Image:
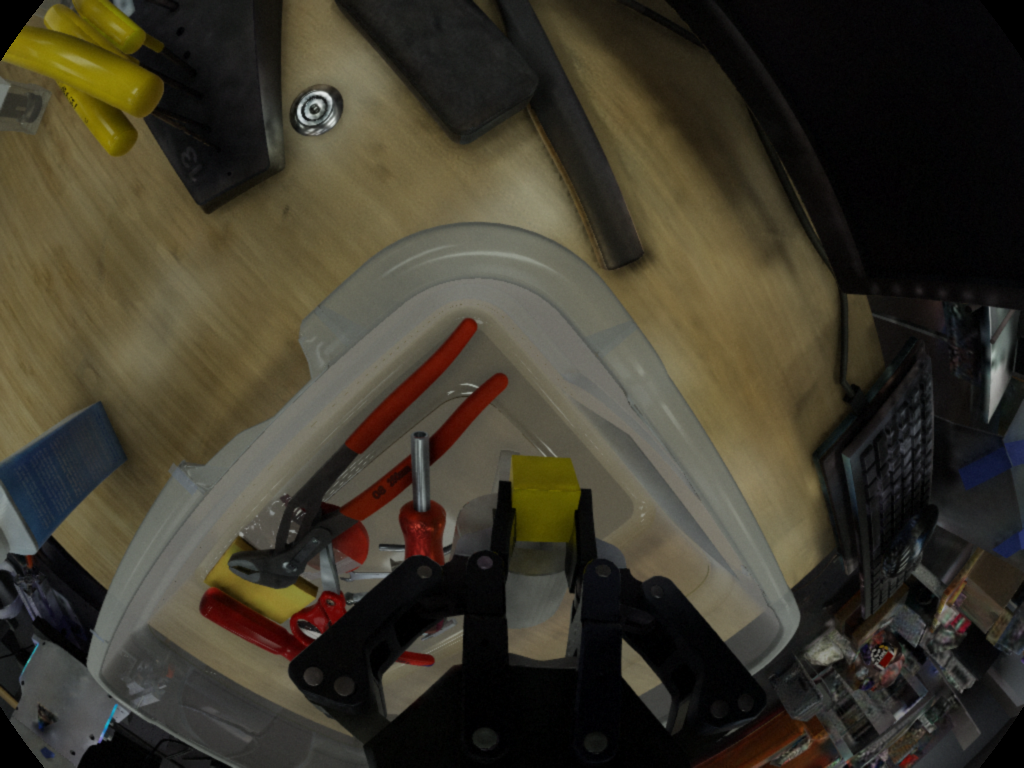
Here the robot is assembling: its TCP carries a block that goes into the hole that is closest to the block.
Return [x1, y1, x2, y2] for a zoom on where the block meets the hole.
[460, 420, 670, 630]
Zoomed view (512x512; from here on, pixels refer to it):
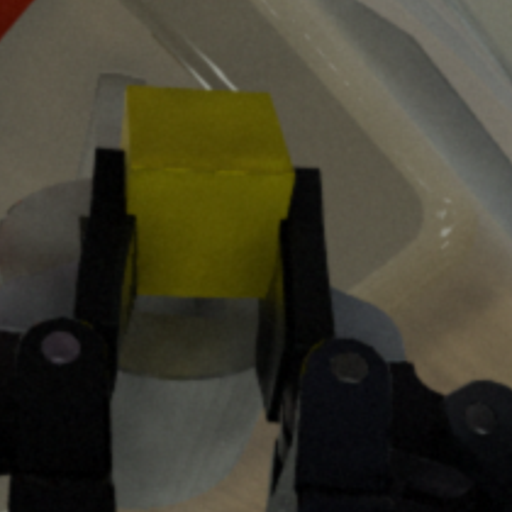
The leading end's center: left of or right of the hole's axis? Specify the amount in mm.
Right, 5.6 mm
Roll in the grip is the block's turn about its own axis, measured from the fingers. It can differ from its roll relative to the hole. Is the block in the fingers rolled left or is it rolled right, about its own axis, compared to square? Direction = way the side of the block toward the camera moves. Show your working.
Across its leading end, its midline runs from (115, 246) to (259, 252)
Square in the fingers, that would run from (115, 242) to (260, 255)
So it's rolled about 5° right
Answer: Right
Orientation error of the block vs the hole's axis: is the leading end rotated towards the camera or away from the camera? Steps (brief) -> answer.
Leading end at (188, 249)
20 mm back along its center line: (202, 153)
If it were straight, that would be at (217, 154)
The difference has a component of 2.5 px towards the camera
At about 3.08 px/mm, that's 2.5 / 3.08 = 0.8 mm
Its tail end leans asin(0.8 / 20) = 2° that way, so its leading end points away from the camera
Answer: Away
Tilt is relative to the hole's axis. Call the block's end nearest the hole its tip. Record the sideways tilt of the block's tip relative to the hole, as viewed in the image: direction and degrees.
Right, 7°
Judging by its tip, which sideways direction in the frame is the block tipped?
Right
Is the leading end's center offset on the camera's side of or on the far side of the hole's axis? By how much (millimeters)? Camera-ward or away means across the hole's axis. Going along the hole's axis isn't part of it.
Camera's side, 9.2 mm
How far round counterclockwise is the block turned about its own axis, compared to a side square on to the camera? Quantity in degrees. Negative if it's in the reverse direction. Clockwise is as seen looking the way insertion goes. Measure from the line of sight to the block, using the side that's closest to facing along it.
10
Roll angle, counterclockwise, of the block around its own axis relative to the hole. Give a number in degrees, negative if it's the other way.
-2
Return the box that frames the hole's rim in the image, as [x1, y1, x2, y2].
[78, 215, 228, 320]
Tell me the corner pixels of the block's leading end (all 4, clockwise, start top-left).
(114, 203), (249, 209), (270, 299), (117, 295)
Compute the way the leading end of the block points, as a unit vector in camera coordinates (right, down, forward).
[-0.09, 0.94, 0.33]
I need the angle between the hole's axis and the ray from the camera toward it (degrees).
53°
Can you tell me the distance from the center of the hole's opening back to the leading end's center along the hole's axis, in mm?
12.7 mm
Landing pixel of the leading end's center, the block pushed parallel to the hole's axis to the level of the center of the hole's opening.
(170, 304)
